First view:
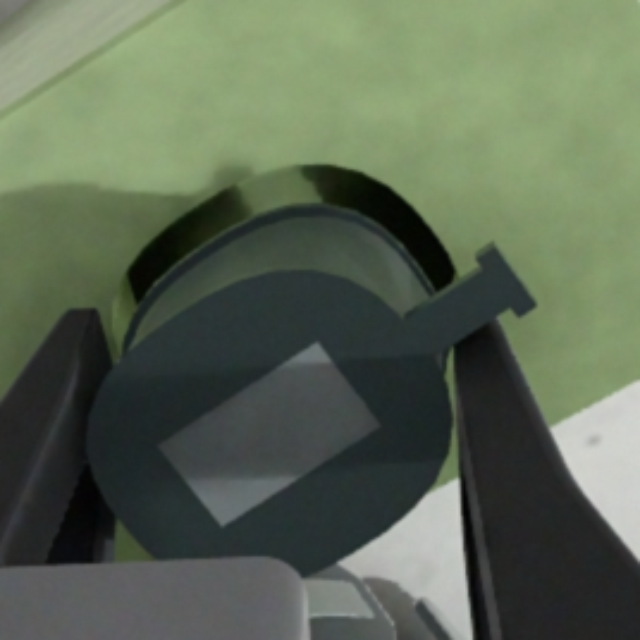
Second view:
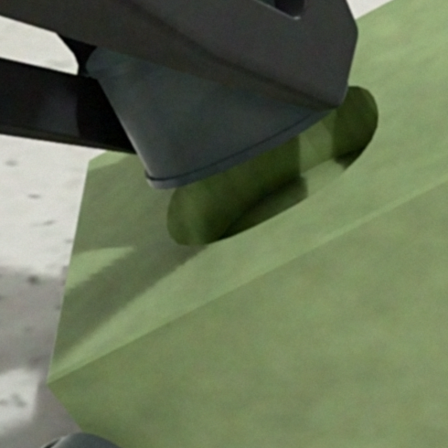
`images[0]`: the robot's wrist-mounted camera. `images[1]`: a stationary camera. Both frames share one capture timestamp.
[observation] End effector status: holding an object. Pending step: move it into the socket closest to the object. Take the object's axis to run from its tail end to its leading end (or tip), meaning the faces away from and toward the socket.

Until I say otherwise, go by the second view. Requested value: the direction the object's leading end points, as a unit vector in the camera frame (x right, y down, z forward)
[0.43, 0.87, 0.25]
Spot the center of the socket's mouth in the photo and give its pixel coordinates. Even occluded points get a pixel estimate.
(271, 162)
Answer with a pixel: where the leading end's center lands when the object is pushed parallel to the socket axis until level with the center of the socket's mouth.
(271, 163)
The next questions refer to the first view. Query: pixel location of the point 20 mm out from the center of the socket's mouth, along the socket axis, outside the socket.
(278, 423)
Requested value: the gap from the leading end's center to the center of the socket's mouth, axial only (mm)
7
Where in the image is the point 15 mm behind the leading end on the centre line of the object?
(273, 411)
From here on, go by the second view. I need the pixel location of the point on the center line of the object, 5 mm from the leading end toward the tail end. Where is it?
(234, 101)
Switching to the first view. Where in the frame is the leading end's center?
(285, 350)
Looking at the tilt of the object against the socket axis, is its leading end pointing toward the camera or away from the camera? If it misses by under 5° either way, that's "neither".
away
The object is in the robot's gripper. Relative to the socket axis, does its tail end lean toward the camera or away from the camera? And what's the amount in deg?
9° toward
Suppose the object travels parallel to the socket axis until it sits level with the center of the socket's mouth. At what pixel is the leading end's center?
(288, 318)
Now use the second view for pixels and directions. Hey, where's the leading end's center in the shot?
(249, 130)
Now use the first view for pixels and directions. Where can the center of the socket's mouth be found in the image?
(287, 316)
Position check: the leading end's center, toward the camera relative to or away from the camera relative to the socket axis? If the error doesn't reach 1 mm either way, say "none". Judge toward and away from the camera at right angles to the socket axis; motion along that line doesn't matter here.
none
